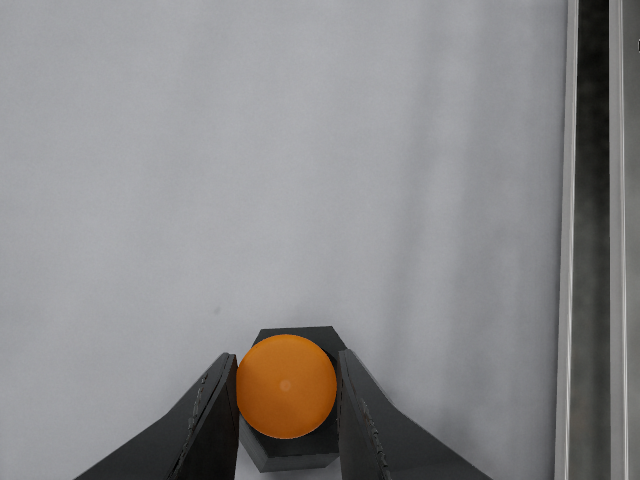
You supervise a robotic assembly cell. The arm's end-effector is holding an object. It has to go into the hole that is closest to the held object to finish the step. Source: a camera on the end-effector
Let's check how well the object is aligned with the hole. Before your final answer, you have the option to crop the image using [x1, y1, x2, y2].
[200, 260, 420, 480]
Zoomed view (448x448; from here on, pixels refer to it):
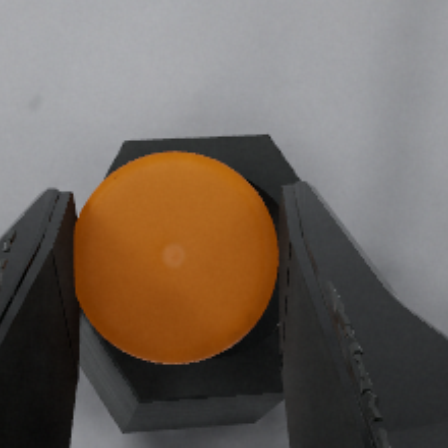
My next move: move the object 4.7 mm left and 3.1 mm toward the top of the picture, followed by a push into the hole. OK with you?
No. That move goes the wrong way. Tilt the object's upper end 7.9° right and 10.4° toward the top of the picture, pivoting on its leading end. Move the object 4.7 mm right and 3.1 mm toward the top of the picture. Then push it straight in.
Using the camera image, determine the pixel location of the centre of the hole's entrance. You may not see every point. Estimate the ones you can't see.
[207, 261]
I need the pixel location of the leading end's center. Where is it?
[178, 259]
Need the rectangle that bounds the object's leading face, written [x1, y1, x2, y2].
[79, 159, 277, 362]
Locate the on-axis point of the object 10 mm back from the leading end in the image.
[173, 255]
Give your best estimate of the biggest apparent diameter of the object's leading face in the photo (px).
203 px
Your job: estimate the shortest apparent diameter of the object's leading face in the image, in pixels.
197 px
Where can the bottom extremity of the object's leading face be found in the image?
[177, 362]
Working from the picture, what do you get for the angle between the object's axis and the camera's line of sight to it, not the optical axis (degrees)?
3.5°
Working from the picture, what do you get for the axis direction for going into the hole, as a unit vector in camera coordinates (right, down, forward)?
[-0.14, 0.41, 0.90]
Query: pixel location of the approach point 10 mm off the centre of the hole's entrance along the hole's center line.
[217, 241]
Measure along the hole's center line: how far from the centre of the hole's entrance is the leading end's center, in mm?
Unclear from nearly end-on: roughly 0 to 18 mm. A side view would settle it.
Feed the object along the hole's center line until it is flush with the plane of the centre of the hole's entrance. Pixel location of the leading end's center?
[166, 287]
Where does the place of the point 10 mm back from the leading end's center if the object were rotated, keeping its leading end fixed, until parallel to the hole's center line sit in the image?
[188, 237]
